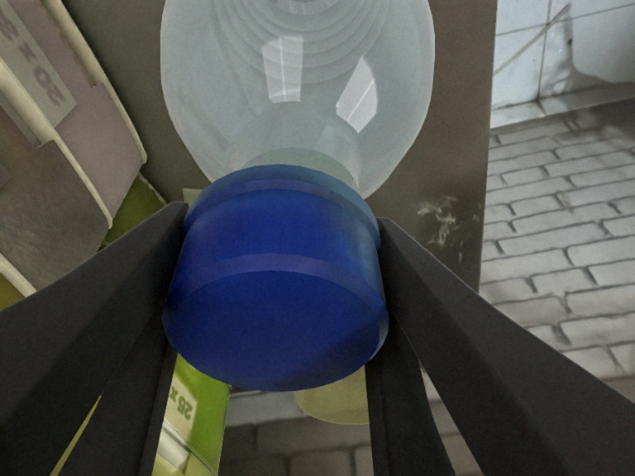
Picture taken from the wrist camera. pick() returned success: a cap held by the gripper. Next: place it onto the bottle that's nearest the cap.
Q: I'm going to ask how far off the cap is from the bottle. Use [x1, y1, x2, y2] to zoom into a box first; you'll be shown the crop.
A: [120, 90, 430, 400]
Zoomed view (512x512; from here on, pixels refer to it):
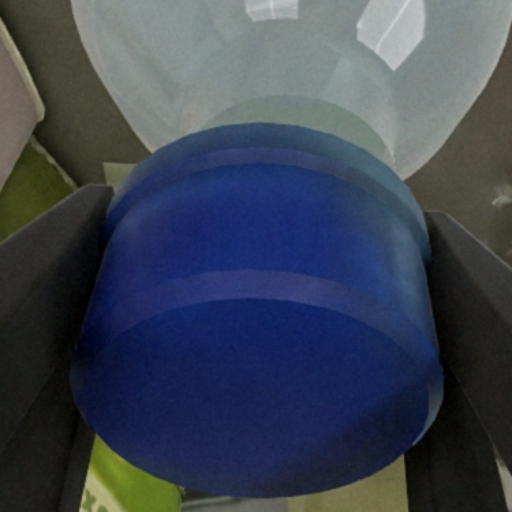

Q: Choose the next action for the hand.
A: Shift the cap 2.0 mm right. Then push it straight on.

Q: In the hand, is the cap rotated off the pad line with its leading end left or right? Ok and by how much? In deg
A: right, 0.9°

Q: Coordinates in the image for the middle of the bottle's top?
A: [288, 191]

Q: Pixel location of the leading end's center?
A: [268, 259]

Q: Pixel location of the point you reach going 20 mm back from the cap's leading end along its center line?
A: [258, 414]

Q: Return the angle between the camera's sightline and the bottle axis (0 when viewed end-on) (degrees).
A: 37.6°

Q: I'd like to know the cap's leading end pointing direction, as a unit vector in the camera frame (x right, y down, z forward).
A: [-0.02, -0.68, 0.74]

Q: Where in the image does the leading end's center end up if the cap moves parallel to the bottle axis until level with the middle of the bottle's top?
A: [271, 201]

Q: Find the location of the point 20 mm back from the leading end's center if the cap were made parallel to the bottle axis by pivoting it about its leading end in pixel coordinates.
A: [258, 412]
